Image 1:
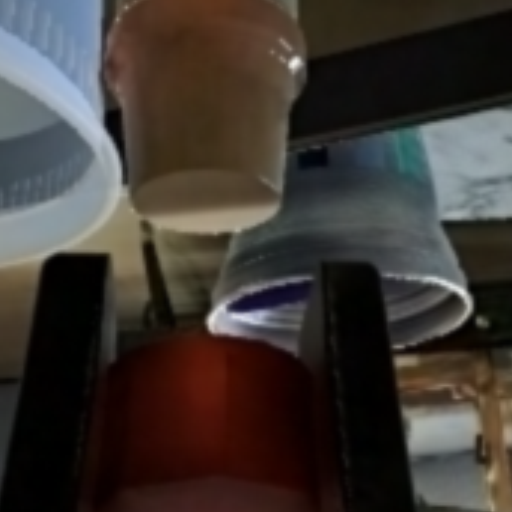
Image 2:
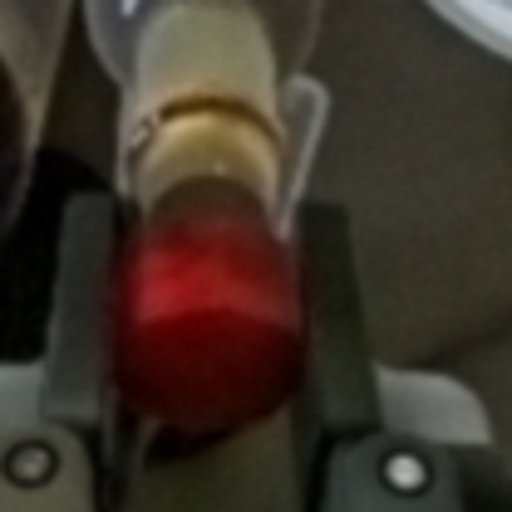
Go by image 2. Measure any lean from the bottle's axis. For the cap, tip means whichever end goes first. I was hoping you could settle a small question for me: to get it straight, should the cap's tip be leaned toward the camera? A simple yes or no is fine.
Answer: No

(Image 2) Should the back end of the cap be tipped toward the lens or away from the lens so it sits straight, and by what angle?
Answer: Toward the lens, 13°

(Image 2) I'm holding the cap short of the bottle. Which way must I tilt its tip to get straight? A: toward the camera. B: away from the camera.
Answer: B

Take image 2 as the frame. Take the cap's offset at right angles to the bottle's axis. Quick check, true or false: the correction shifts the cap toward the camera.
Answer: False
